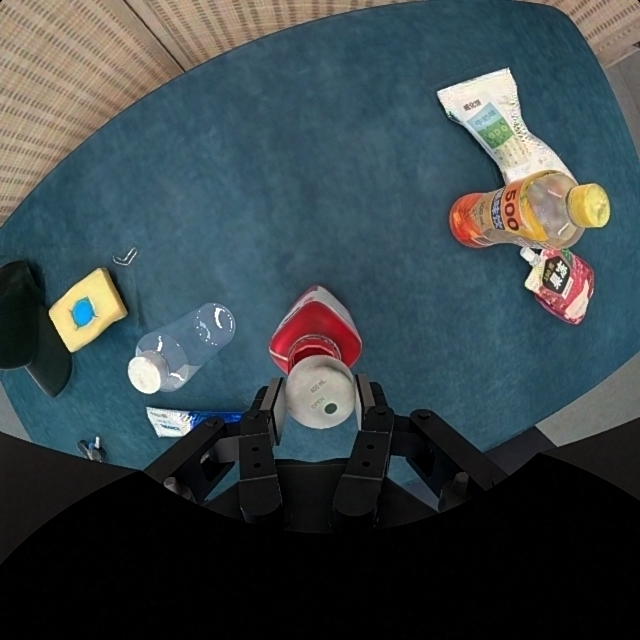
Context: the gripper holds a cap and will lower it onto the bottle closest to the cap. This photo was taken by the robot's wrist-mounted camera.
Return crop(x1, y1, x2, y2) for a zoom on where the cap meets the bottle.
crop(260, 320, 400, 460)
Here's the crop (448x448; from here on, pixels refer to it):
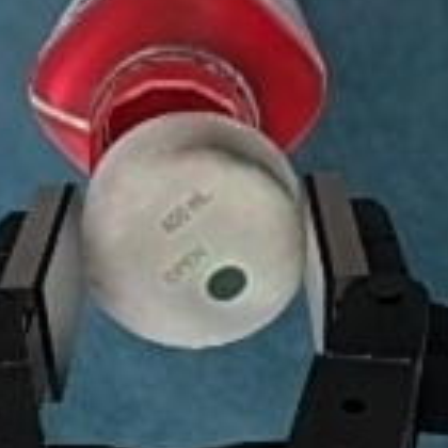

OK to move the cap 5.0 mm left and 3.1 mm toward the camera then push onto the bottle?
Yes. It's already straight, so go ahead.
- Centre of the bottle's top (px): (171, 159)
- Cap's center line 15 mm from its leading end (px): (192, 247)
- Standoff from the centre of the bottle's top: 17.8 mm
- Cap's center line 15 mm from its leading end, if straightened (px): (194, 247)
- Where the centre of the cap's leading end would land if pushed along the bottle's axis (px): (195, 174)
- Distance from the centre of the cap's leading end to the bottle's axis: 5.9 mm
